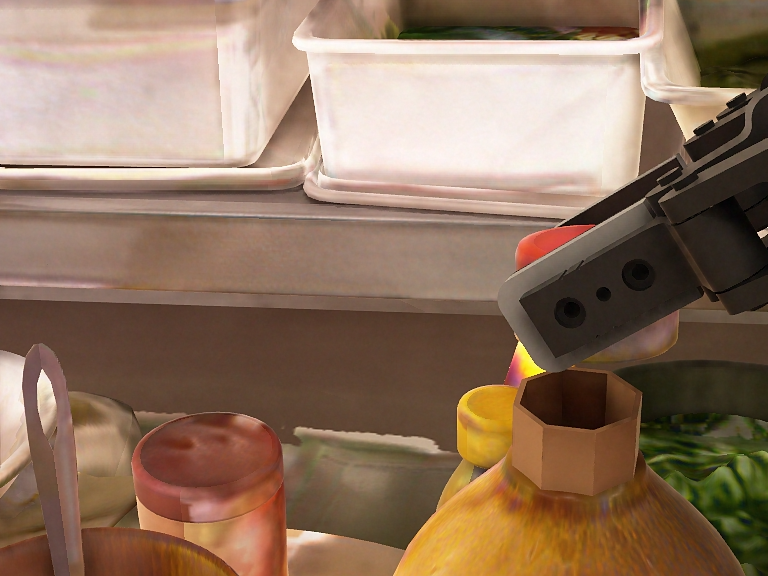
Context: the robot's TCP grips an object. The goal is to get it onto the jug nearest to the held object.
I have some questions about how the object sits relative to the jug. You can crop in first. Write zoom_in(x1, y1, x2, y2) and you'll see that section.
zoom_in(440, 300, 690, 550)
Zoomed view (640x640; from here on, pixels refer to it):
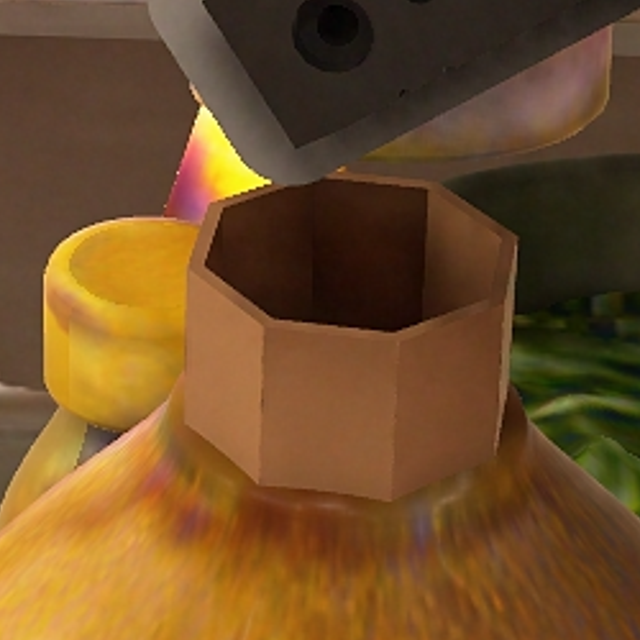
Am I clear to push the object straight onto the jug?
Not yet. Tilt the object's top 10° nearer to the camera, pivoting on its leading end. Shift the object 3.2 mm to the left and 4.3 mm further from the camera. Then push it straight on.
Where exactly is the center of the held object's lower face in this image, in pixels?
[397, 96]
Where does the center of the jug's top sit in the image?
[354, 250]
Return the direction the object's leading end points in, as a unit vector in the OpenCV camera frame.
[0.02, 0.96, 0.29]
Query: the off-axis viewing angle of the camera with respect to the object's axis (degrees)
71°
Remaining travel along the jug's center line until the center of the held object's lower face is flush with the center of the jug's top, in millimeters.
18.3 mm
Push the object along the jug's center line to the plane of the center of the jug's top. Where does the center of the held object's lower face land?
[389, 277]
